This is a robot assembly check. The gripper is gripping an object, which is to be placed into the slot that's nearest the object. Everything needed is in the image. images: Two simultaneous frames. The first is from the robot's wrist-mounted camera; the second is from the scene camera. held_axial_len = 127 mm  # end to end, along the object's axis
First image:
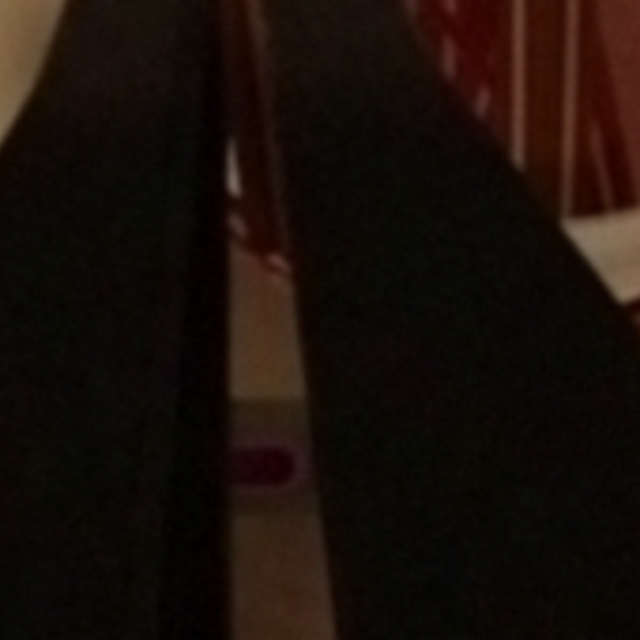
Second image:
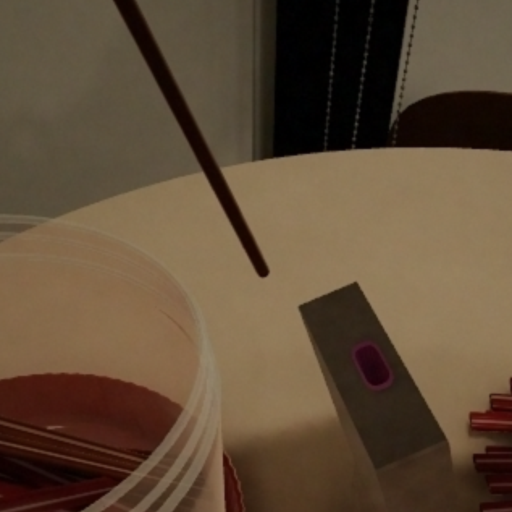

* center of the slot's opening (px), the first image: (249, 466)
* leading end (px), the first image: (284, 246)
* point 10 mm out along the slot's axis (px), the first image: (237, 420)
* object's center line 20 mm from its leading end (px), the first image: (265, 106)
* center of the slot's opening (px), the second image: (372, 365)
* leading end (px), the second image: (259, 262)
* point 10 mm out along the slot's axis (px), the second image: (360, 320)
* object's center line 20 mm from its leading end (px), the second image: (188, 124)
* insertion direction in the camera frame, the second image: [0.22, 0.57, 0.79]
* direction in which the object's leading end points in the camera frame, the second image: [0.29, 0.55, 0.78]
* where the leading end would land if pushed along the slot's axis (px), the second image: (301, 367)
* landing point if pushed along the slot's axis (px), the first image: (306, 359)

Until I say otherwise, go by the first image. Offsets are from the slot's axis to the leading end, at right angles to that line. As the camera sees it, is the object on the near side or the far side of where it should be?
the far side

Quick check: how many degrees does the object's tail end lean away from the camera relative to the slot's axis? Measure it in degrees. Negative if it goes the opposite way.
4

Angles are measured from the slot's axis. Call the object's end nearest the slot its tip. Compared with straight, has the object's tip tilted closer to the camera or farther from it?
Closer to the camera.

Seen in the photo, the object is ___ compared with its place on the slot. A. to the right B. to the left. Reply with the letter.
A

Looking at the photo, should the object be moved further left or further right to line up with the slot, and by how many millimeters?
Further left, 7 mm

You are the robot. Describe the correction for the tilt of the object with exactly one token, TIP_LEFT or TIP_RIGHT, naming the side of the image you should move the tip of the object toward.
TIP_RIGHT

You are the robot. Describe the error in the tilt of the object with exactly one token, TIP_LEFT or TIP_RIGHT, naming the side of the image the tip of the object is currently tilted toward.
TIP_LEFT

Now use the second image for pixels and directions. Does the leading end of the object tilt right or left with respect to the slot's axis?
right

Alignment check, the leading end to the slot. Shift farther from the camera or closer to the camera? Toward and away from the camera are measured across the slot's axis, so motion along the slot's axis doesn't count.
closer

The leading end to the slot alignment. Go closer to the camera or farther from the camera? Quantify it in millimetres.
4 mm closer
